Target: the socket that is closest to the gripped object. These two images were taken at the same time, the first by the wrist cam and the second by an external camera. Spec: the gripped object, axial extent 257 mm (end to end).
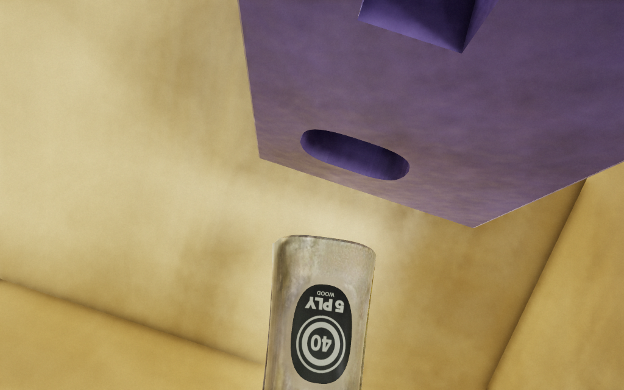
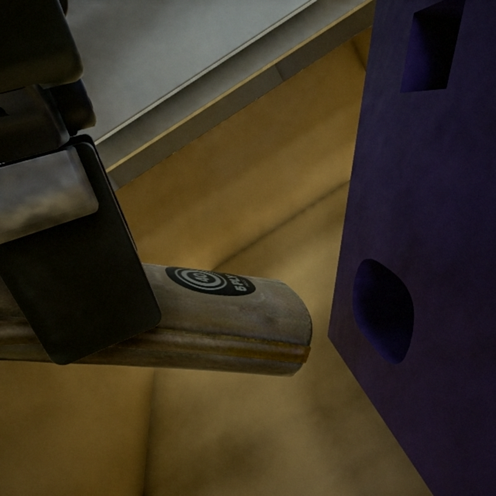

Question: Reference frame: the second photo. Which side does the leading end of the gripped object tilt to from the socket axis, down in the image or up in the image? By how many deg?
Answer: down, 8°
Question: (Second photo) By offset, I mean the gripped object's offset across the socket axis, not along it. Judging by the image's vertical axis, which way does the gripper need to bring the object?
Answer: Up
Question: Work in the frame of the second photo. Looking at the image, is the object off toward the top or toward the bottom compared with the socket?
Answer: It's off toward the bottom of the image.
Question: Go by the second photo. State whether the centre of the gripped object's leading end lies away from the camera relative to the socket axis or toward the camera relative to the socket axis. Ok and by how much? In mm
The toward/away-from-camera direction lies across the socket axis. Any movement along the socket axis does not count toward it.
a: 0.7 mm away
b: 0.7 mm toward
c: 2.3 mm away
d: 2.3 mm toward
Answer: c
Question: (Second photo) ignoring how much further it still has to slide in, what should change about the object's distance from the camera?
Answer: make it closer
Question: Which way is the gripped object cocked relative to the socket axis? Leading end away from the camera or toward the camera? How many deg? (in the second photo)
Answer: away, 16°
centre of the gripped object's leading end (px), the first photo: (324, 250)
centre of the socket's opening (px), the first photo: (353, 156)
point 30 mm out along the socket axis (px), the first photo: (326, 241)
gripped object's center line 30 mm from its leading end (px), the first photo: (312, 345)
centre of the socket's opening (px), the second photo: (378, 308)
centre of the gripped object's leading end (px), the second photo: (284, 325)
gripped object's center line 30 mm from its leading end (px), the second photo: (195, 315)
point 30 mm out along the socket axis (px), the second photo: (292, 311)
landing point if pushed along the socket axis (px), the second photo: (376, 320)
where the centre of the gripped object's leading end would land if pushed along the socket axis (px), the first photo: (352, 161)
